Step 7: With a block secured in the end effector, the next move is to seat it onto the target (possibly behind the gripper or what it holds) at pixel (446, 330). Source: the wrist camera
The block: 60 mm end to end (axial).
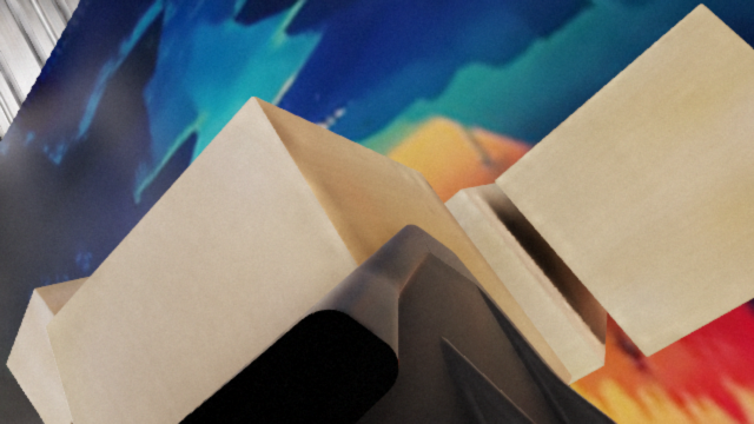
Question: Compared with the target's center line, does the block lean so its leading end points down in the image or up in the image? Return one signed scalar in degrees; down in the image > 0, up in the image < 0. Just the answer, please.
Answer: 12
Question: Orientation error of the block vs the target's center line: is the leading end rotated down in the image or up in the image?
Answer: down
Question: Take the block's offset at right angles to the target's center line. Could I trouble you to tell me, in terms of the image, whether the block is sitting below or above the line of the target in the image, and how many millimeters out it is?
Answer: Above, 6.4 mm
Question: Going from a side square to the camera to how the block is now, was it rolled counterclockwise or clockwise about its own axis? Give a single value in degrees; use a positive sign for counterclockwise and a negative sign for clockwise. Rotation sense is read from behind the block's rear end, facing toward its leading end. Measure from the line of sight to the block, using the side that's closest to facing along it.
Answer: 18
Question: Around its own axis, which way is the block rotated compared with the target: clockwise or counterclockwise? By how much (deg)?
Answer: counterclockwise, 1°
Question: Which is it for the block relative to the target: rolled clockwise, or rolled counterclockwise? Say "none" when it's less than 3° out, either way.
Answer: none
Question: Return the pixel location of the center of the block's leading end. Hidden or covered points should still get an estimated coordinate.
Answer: (396, 333)
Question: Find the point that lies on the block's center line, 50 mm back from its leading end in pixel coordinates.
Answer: (252, 375)
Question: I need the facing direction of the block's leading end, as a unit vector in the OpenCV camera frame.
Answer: [0.47, 0.10, 0.87]
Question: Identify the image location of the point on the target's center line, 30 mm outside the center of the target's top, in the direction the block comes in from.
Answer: (405, 372)
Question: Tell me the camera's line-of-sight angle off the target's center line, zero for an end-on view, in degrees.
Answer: 27°
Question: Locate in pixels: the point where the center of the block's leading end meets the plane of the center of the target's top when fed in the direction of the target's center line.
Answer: (431, 306)
